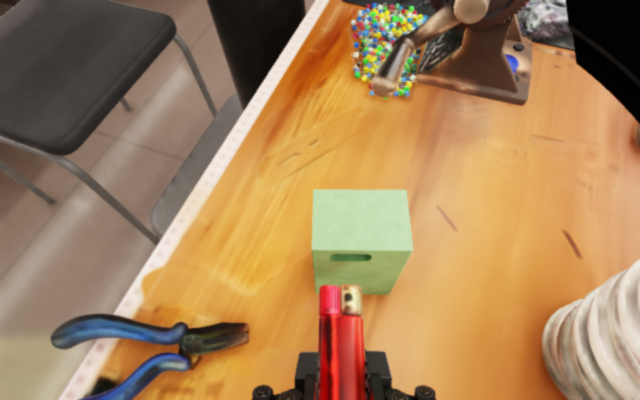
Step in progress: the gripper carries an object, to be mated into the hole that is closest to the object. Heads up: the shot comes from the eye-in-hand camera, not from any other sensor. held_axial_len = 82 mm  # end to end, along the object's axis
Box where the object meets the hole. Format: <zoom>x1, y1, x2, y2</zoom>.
<zoom>250, 170, 480, 400</zoom>
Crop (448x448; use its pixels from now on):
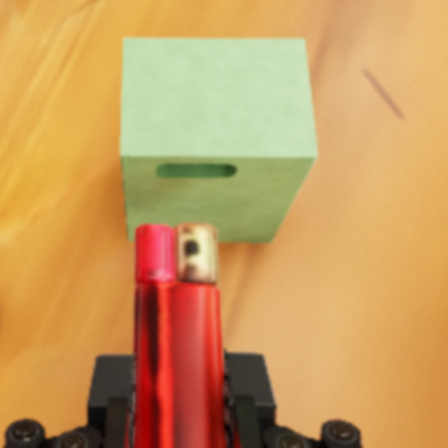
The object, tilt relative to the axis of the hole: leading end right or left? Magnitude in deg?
0°
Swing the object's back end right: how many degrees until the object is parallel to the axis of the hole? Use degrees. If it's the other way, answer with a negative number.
0
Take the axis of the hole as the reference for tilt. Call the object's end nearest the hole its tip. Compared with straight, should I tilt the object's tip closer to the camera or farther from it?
Closer to the camera.
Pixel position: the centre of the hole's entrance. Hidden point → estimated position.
[196, 171]
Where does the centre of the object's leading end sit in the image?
[175, 226]
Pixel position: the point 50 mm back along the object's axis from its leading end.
[178, 441]
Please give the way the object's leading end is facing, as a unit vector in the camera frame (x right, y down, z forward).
[0.02, -0.82, 0.58]
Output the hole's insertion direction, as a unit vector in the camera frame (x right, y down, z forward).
[0.01, -0.87, 0.50]
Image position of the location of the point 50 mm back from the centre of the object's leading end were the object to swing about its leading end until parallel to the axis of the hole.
[178, 443]
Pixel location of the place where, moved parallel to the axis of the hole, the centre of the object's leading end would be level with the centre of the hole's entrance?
[175, 169]
